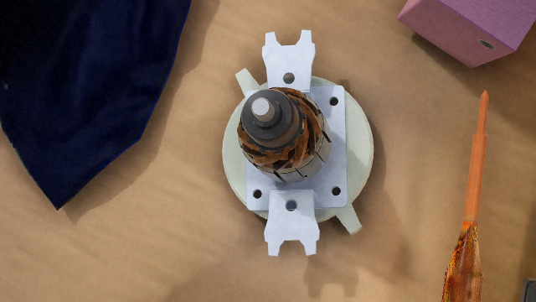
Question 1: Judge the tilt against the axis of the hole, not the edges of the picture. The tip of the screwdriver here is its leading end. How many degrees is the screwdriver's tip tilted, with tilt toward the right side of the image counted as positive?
-25°
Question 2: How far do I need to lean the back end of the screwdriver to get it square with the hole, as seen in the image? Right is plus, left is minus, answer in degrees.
-25°
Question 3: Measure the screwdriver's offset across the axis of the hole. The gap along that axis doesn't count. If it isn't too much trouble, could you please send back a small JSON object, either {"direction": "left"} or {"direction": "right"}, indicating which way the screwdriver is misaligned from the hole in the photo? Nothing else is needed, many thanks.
{"direction": "right"}
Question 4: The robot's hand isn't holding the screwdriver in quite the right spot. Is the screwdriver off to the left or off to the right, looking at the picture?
It's off to the right.
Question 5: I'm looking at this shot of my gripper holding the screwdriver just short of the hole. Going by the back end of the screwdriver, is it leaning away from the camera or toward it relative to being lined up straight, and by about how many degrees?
Away from the camera, 3°
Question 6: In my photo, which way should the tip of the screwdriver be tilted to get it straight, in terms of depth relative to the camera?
Away from the camera
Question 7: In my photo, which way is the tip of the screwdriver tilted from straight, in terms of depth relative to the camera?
Toward the camera
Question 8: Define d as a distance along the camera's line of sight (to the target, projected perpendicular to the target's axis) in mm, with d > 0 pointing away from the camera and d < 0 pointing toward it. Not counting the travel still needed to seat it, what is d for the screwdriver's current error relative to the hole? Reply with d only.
2.6
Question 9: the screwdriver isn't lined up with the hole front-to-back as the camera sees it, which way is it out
back, away from the camera
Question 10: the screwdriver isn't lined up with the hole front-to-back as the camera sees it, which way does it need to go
forward, toward the camera
